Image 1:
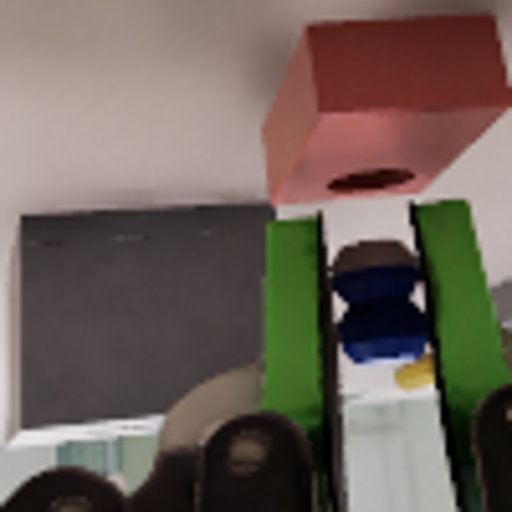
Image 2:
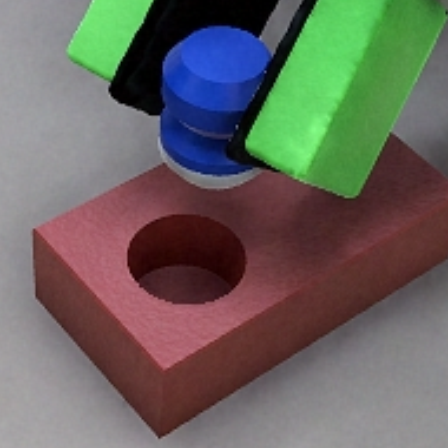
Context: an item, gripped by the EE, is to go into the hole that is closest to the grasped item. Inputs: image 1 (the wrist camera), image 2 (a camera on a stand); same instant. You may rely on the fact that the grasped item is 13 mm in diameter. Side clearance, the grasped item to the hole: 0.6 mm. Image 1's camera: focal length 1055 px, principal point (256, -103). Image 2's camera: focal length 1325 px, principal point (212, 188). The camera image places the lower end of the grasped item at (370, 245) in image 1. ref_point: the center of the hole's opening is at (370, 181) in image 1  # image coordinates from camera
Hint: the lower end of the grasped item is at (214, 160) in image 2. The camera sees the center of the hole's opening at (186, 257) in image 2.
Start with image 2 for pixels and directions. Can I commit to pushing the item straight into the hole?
Not yet. Shift the item 2 mm left and 6 mm to the near side. Then push it straight in.
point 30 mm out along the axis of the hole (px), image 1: (403, 388)
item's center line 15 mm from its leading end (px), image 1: (387, 354)
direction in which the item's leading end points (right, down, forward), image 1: [-0.11, -0.87, 0.48]
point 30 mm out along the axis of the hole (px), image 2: (201, 64)
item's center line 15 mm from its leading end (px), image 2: (223, 61)
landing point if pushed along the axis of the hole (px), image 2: (208, 222)
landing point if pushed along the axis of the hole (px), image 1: (359, 173)
